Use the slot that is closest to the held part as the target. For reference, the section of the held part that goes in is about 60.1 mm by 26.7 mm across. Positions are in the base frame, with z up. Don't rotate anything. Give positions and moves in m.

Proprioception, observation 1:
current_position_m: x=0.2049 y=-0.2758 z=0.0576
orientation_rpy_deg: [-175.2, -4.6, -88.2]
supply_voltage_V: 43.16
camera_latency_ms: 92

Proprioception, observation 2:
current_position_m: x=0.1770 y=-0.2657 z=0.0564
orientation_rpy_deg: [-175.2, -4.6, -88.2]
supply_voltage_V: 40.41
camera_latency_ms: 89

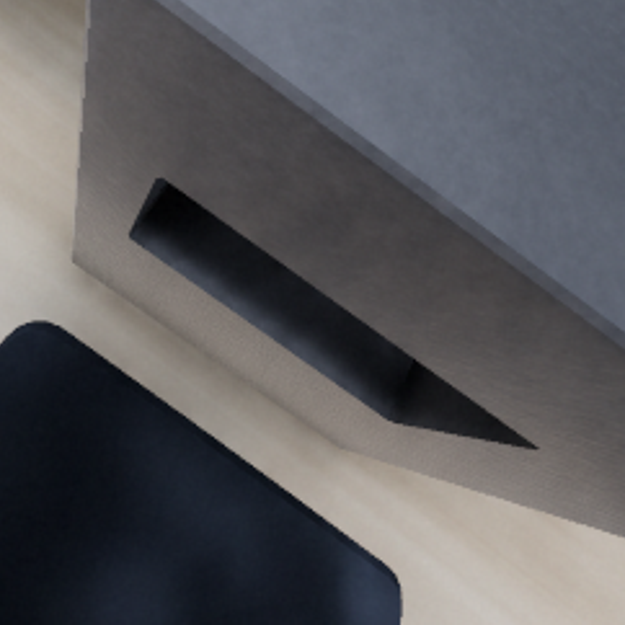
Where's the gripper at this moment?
x=0.1770 y=-0.2657 z=0.0564

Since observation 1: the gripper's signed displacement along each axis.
x=-0.0279 y=0.0101 z=-0.0012
